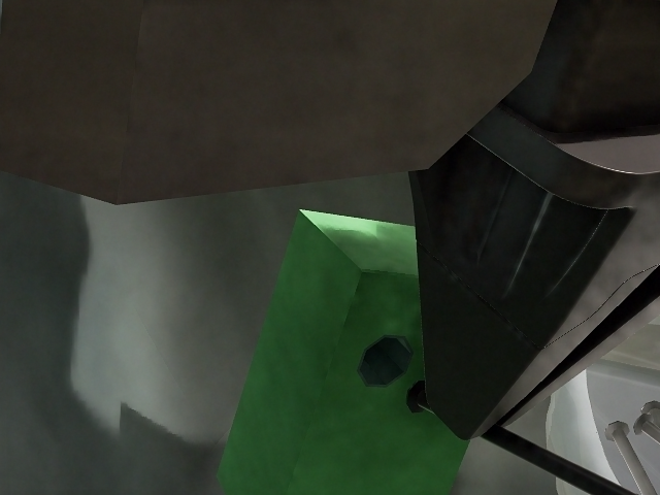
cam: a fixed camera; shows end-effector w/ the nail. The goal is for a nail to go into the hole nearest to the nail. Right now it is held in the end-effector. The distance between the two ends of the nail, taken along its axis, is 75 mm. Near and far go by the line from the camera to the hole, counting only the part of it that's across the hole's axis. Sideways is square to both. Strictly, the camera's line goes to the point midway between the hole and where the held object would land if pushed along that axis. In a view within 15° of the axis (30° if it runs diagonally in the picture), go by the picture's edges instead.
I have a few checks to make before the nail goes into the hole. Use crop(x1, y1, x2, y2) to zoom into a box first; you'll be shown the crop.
crop(320, 255, 560, 495)
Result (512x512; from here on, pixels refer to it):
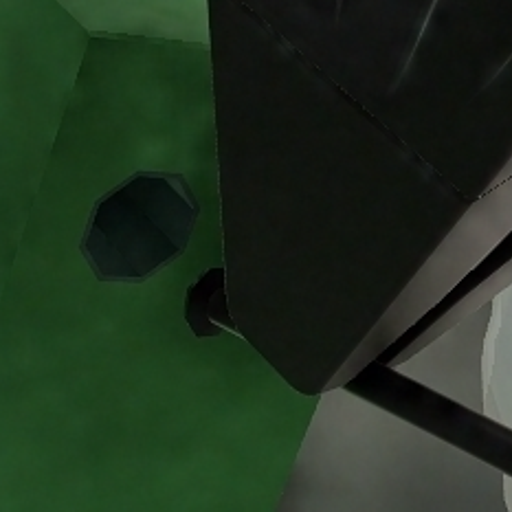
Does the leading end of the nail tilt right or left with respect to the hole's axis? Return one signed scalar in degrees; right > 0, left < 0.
-15
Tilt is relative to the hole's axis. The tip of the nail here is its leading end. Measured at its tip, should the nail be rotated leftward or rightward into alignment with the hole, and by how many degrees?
Rightward, 15°
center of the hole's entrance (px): [140, 227]
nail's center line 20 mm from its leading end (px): [375, 383]
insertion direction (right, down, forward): [-0.42, -0.41, 0.81]
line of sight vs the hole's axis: 43 degrees
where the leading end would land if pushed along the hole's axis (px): [142, 227]
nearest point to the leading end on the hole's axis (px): [205, 298]
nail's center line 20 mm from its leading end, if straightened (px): [331, 434]
